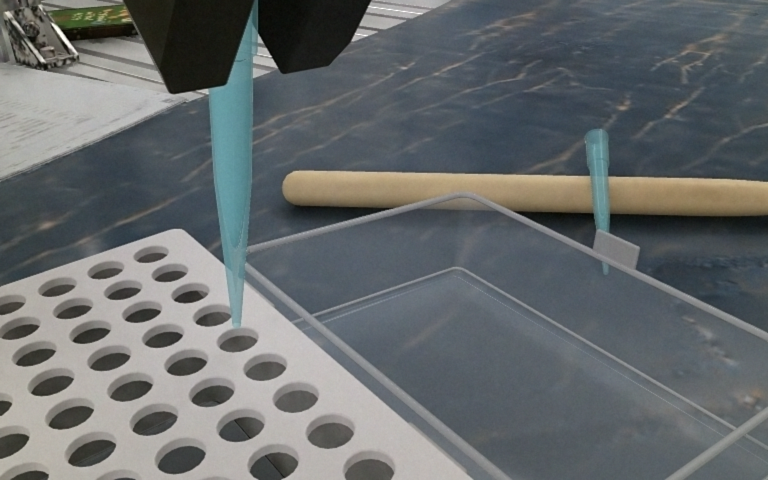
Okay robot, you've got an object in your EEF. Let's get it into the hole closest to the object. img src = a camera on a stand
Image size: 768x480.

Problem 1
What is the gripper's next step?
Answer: Tilt the object's back end 6° left and 4° farther from the camera, pivoting on its leading end. Then push it straight in.
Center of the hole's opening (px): x=237, y=339
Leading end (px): x=236, y=325
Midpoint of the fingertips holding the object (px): x=229, y=47
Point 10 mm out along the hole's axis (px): x=230, y=295
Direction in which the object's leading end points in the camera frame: [-0.08, 0.84, 0.53]
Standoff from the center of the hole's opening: 3 mm
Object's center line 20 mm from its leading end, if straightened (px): x=222, y=232
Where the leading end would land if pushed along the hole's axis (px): x=238, y=338
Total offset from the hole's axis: 0 mm
